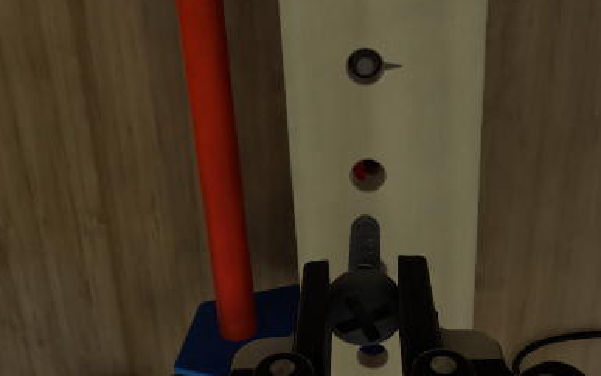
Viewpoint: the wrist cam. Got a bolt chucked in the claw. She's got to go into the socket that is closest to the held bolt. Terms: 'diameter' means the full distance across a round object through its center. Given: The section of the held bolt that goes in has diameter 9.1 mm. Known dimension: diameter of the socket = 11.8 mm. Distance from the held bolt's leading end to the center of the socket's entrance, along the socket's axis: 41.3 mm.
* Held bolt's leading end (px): (365, 221)
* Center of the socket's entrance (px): (367, 175)
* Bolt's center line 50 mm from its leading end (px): (363, 319)
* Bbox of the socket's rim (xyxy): [351, 160, 384, 191]
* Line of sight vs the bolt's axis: 29 degrees
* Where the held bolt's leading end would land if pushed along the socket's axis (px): (366, 171)
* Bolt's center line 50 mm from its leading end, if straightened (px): (363, 311)

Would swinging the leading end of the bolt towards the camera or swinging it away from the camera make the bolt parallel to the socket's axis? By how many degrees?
Away, 3 degrees

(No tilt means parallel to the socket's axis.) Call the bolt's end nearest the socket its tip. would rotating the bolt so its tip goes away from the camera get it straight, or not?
yes

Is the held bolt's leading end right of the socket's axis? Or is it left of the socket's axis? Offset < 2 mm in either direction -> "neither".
neither

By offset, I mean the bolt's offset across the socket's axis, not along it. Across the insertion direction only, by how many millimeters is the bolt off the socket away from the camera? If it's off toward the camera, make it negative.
-1.5 mm

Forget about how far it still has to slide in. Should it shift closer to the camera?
No

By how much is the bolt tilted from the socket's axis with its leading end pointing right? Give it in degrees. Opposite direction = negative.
0
